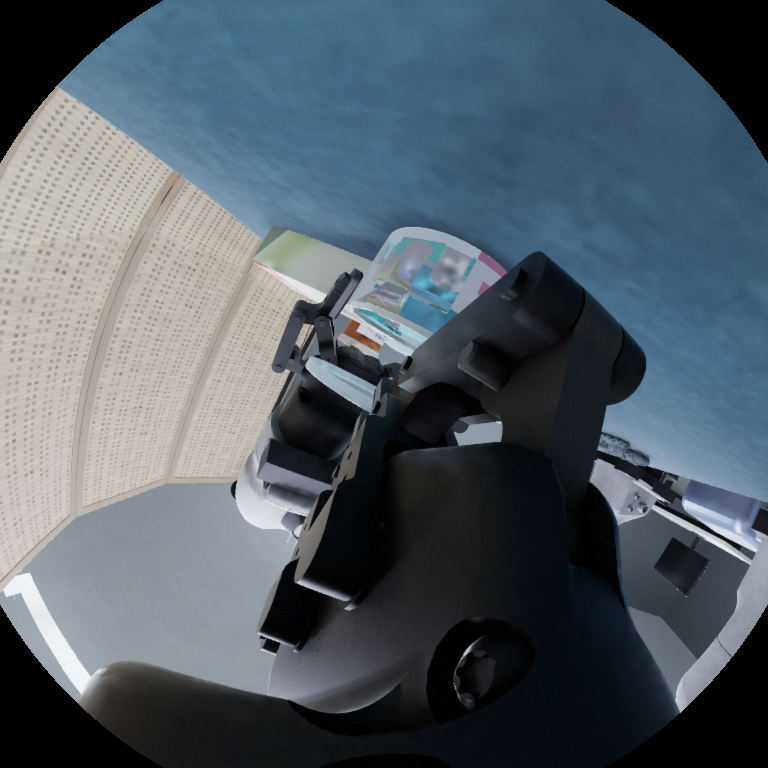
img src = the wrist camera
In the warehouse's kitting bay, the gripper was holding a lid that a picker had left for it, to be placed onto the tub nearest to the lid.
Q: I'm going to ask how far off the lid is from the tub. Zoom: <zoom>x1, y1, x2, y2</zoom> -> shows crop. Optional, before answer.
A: <zoom>310, 250, 580, 520</zoom>
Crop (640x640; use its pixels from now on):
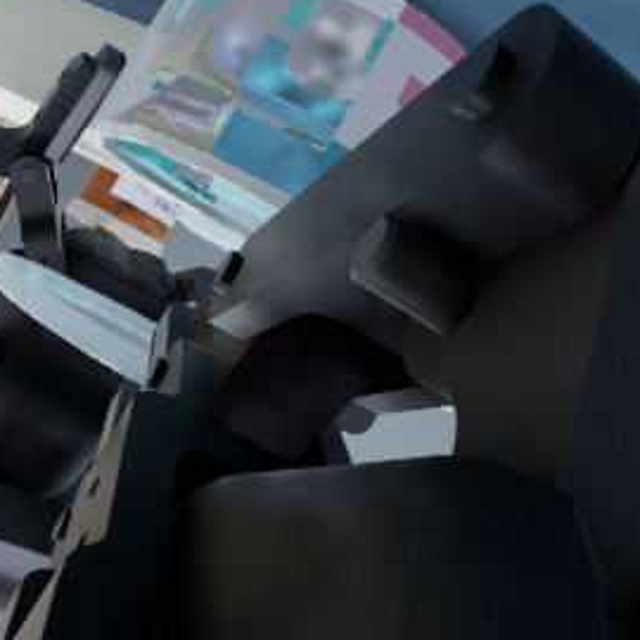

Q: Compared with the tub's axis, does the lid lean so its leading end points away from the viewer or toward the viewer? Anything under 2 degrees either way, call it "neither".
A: neither

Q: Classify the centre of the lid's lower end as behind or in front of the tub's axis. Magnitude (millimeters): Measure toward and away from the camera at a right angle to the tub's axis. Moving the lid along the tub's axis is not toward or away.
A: Can't tell exactly from this view: somewhere between 12.0 mm in front and 11.0 mm behind. I'd look again from closer, or from another side.
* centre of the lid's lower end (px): [176, 347]
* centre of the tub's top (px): [247, 221]
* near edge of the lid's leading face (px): [167, 364]
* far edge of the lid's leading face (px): [182, 337]
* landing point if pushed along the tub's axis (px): [247, 218]
